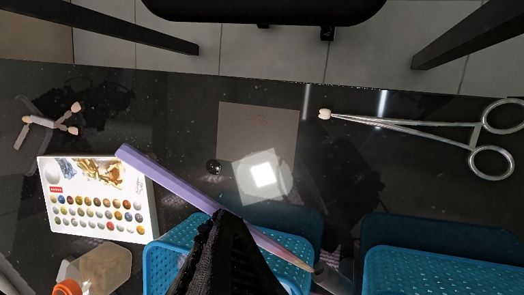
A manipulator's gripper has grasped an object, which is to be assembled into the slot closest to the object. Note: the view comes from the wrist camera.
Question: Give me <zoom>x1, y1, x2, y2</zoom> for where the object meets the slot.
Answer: <zoom>250, 195, 350, 295</zoom>
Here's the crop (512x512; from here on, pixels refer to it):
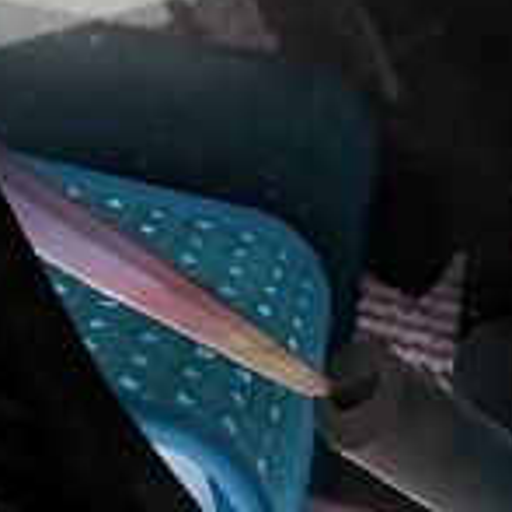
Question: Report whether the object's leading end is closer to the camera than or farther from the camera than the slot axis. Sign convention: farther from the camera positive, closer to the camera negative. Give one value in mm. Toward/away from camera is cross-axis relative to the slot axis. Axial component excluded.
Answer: 3.5
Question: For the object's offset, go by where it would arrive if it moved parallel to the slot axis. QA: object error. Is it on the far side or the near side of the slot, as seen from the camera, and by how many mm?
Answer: Far side, 3.5 mm
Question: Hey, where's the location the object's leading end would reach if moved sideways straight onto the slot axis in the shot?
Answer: (349, 389)
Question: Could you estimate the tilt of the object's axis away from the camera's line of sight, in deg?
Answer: 43°
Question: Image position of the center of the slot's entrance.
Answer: (356, 394)
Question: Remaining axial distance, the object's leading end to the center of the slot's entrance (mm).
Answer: 1.6 mm
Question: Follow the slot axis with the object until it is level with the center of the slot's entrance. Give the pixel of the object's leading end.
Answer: (331, 397)
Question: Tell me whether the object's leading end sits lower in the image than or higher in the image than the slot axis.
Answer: Lower
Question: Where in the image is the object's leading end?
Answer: (324, 392)
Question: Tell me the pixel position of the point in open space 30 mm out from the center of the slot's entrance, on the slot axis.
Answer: (209, 295)
